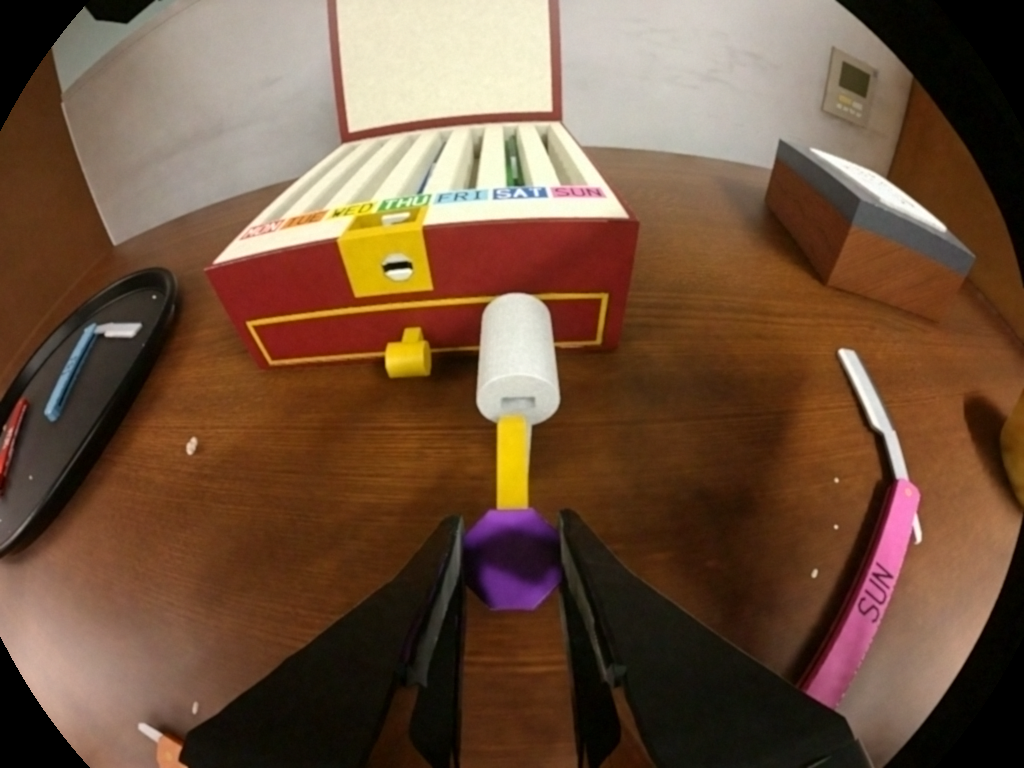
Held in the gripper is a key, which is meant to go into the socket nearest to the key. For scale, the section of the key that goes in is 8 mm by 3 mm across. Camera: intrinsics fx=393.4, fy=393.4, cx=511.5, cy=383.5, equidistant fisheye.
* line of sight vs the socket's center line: 51°
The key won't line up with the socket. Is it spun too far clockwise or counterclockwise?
It's spun 6° too far counterclockwise.
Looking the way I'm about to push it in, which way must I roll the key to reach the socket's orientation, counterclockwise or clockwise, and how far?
Clockwise, 6°.
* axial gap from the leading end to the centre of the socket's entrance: 4.9 mm
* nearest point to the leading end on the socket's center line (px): [518, 416]
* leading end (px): [511, 416]
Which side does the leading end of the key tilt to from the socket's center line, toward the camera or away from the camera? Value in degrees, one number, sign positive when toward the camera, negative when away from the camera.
13
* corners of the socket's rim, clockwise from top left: [500, 397], [535, 396], [535, 407], [501, 408]
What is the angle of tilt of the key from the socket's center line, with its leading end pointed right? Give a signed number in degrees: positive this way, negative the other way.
0
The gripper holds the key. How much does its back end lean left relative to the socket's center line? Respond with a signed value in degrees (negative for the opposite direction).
0
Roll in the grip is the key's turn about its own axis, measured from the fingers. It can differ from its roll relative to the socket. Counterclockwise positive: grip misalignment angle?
+8°
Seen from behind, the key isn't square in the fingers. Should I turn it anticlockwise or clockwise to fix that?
clockwise
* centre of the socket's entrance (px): [518, 402]
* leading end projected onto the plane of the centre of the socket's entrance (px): [511, 402]
